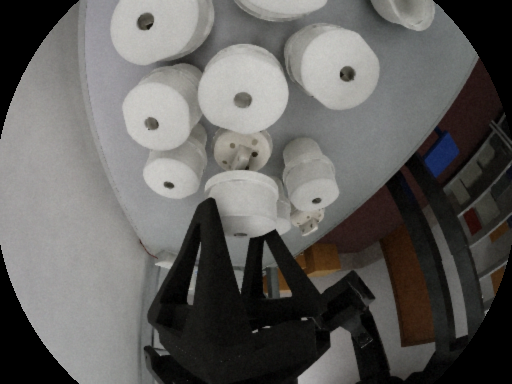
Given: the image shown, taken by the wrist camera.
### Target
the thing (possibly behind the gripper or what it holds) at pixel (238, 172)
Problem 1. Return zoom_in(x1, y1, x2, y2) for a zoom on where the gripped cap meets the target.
zoom_in(200, 150, 300, 250)
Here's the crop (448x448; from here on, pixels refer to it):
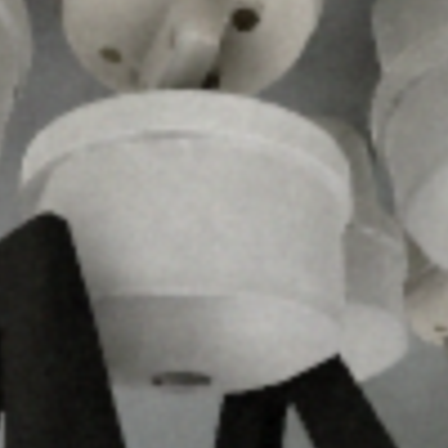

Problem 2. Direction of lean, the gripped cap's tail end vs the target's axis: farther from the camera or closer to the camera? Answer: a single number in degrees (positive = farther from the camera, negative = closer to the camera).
10

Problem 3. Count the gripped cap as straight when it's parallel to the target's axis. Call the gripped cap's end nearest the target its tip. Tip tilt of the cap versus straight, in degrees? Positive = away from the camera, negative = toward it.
-10°

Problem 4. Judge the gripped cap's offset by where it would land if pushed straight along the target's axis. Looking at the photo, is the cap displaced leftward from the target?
No

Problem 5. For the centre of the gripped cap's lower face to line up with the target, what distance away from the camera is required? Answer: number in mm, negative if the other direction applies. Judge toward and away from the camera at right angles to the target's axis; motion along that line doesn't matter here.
-9.5

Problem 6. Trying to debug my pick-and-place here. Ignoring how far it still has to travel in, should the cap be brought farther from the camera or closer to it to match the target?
Closer

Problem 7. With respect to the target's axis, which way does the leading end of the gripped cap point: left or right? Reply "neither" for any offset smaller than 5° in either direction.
neither
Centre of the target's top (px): (171, 102)
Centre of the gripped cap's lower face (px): (186, 183)
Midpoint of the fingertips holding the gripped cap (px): (164, 278)
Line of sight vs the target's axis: 46°
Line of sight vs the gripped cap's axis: 61°
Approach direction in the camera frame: [-0.05, -0.78, 0.62]
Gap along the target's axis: 8.1 mm
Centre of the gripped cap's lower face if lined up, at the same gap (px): (170, 142)
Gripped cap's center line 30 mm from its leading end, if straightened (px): (185, 359)
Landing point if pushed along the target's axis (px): (186, 144)
